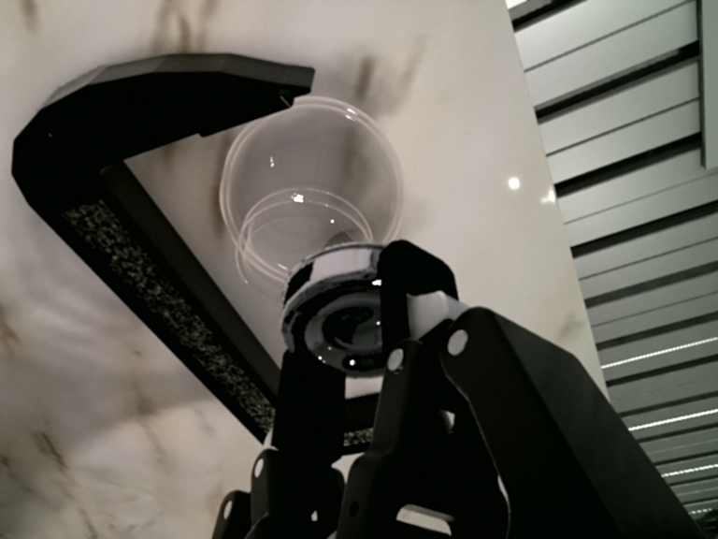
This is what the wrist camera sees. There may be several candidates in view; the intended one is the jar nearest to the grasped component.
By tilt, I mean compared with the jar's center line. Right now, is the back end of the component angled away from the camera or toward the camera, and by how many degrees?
Away from the camera, 4 degrees
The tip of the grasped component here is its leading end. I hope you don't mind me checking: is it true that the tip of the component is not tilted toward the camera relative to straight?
No
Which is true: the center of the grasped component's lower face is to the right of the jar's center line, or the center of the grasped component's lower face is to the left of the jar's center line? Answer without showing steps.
right
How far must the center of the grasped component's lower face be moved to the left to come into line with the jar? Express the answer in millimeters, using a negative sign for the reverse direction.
20.4
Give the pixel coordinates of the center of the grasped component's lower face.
(361, 301)
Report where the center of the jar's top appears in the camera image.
(303, 268)
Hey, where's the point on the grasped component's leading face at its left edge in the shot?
(281, 297)
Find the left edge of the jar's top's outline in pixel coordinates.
(235, 263)
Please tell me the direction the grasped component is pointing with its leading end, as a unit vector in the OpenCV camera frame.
[-0.01, -0.70, 0.72]
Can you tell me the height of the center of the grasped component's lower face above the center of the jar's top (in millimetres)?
14.6
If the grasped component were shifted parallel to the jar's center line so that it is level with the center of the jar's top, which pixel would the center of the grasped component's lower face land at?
(361, 272)
